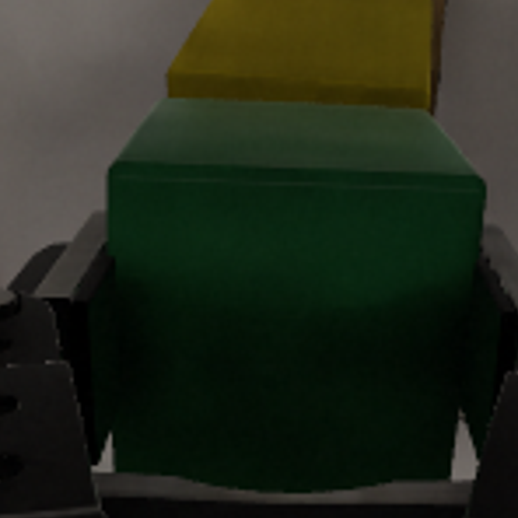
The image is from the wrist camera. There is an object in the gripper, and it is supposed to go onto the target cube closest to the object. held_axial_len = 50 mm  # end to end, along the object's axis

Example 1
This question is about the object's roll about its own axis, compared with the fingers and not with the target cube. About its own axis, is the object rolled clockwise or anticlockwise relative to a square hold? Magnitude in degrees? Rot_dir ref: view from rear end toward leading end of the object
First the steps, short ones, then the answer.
Across its leading end, its midline runs from [154, 226] to [418, 237]
Square in the fingers, that would run from [154, 229] to [418, 233]
So it's rolled about 2° clockwise
Answer: Clockwise, 2°

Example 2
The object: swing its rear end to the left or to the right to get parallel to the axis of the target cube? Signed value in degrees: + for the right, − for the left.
-5

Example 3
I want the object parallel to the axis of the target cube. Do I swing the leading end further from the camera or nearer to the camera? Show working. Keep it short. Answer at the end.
Leading end at [286, 232]
50 mm back along its center line: [290, 348]
If it were straight, that would be at [234, 430]
The difference has a component of 79.4 px nearer to the camera
At about 5.06 px/mm, that's 79.4 / 5.06 = 15.7 mm
Its rear end leans asin(15.7 / 50) = 18° that way, so its leading end points further from the camera
Answer: Nearer

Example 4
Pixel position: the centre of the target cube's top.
[292, 193]

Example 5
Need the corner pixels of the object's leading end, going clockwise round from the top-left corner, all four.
[156, 95], [429, 107], [406, 356], [154, 346]

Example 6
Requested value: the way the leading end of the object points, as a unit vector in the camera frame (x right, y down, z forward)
[-0.02, -0.26, 0.97]

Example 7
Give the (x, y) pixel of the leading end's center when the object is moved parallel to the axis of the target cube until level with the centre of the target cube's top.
[296, 194]
